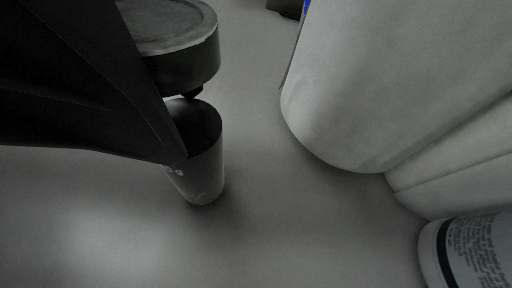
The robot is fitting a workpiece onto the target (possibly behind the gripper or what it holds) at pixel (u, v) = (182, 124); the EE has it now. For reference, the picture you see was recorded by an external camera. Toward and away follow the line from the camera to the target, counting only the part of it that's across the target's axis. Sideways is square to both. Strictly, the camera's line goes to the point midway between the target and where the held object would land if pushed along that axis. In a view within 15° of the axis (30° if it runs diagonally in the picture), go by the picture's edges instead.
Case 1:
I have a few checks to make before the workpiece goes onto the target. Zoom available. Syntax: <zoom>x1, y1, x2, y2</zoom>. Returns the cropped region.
<zoom>80, 0, 320, 240</zoom>
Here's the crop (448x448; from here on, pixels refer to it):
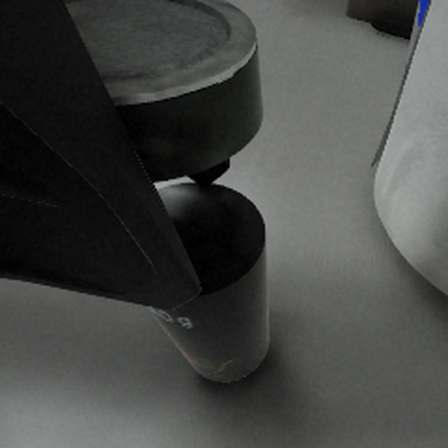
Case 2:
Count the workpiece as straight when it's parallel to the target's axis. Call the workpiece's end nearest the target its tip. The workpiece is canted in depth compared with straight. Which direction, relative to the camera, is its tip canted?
Toward the camera
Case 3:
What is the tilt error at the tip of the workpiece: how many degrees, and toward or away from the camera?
4° toward the camera
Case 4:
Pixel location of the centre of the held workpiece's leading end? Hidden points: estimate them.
(151, 110)
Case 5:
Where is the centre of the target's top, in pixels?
(192, 233)
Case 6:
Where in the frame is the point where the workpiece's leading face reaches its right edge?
(257, 93)
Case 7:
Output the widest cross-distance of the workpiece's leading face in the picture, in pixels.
245
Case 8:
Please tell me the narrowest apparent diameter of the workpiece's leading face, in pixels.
123
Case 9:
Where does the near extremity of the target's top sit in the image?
(212, 293)
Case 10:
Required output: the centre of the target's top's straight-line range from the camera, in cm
9.7 cm
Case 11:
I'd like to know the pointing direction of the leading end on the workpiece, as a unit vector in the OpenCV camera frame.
[-0.09, 0.57, 0.82]
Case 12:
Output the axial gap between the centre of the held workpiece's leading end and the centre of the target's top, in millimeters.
36.3
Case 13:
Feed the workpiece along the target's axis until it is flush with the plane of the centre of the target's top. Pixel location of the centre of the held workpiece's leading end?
(193, 233)
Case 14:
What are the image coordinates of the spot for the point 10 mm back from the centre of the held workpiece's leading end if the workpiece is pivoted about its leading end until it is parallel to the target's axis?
(130, 50)
